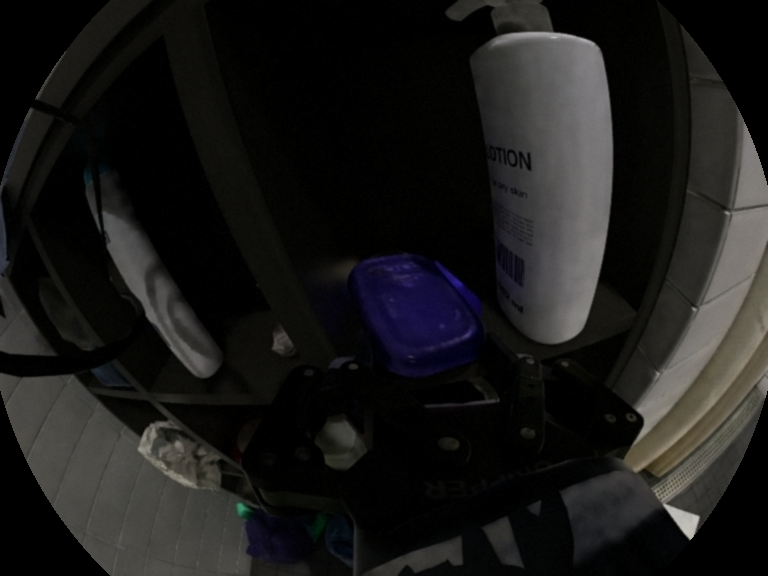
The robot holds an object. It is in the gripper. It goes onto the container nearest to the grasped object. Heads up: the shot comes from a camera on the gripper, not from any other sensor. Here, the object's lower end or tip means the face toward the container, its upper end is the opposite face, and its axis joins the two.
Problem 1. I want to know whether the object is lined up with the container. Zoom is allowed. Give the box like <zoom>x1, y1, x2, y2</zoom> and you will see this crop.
<zoom>310, 190, 610, 490</zoom>
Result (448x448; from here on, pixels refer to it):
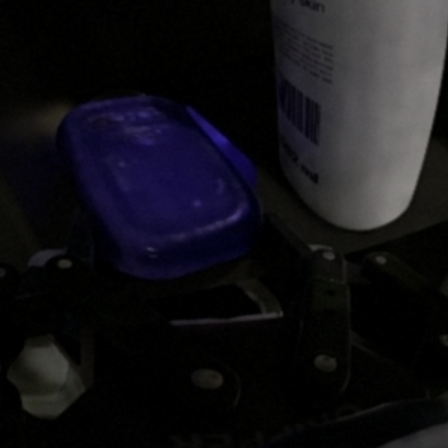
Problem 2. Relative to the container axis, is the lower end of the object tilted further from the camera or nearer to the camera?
further
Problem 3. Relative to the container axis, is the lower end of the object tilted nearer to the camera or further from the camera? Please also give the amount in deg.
further, 4°
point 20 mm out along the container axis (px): [152, 124]
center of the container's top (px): [159, 155]
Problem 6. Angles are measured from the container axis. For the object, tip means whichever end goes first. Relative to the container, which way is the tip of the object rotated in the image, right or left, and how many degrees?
Left, 16 degrees
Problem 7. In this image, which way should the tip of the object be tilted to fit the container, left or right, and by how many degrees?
Right, 16 degrees
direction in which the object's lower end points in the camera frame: [-0.03, 0.79, 0.61]
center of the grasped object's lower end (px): [150, 173]
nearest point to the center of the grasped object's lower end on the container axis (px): [154, 132]
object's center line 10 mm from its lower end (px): [152, 156]
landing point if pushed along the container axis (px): [156, 197]
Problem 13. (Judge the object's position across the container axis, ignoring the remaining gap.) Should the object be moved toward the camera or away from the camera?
away from the camera
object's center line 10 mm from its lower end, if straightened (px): [146, 156]
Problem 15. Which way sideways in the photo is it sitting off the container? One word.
left
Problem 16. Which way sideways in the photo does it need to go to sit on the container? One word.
right
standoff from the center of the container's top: 14.5 mm
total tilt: 16°
